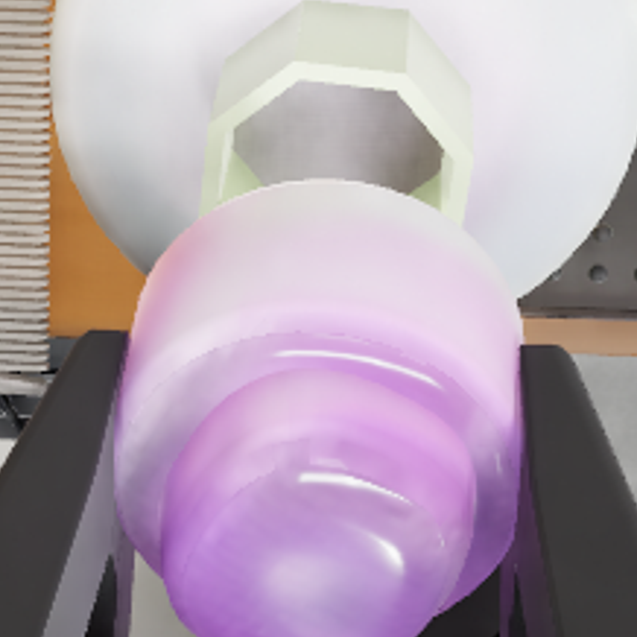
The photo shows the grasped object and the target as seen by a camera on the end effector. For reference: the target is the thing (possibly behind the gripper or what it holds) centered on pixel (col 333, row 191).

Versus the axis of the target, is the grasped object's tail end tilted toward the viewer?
No
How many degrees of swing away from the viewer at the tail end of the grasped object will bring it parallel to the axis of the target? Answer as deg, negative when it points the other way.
-6
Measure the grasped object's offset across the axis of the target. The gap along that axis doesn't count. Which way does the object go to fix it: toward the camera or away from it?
Toward the camera, 2.6 mm.
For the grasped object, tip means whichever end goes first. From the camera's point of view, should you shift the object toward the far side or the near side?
The near side
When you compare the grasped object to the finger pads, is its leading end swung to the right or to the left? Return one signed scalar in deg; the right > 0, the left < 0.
1
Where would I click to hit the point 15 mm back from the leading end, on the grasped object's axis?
[315, 469]
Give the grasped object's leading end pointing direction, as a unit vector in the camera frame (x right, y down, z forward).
[0.14, -0.58, 0.80]
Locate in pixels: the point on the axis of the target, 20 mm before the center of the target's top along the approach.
[324, 309]
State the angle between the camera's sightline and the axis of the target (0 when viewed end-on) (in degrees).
25
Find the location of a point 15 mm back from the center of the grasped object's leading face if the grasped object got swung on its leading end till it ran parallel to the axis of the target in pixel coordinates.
[318, 449]
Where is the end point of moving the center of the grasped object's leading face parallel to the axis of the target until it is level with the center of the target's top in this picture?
[336, 221]
